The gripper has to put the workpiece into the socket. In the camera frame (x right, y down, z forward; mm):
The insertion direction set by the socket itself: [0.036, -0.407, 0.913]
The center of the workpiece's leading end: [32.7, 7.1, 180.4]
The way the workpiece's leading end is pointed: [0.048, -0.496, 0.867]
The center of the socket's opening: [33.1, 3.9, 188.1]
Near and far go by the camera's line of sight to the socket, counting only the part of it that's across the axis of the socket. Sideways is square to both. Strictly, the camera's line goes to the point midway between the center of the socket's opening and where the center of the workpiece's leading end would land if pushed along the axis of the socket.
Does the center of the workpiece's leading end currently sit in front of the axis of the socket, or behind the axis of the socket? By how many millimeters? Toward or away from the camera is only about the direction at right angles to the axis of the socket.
0.2 mm in front

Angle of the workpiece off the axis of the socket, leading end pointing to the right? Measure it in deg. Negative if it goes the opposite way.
+2

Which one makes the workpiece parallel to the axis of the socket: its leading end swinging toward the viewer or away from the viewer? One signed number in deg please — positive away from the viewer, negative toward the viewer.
+5
